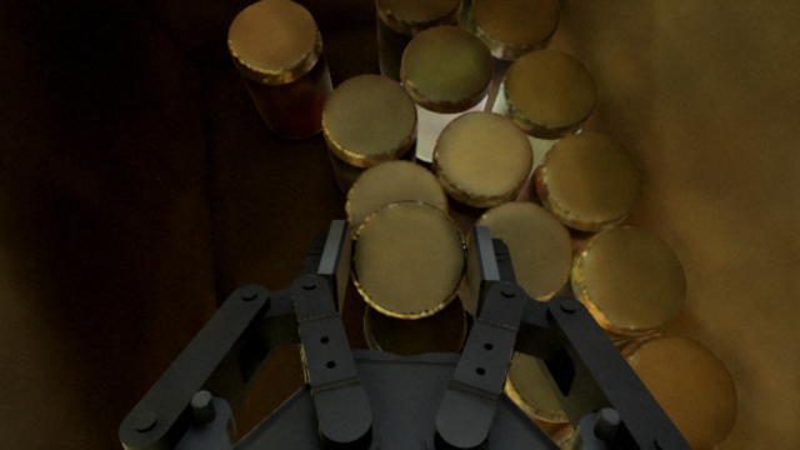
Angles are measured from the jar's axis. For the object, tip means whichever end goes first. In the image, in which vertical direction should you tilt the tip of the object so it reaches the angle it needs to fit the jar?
Down
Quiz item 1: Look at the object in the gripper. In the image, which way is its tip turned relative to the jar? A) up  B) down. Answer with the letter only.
A
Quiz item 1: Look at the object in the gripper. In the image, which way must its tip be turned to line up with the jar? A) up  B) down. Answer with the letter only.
B
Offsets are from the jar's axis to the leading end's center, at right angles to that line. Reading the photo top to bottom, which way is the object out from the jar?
Toward the top
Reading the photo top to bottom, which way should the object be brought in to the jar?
Toward the bottom
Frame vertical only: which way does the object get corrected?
Toward the bottom
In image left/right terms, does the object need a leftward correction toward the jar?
No
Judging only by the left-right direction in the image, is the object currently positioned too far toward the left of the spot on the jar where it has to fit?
Yes
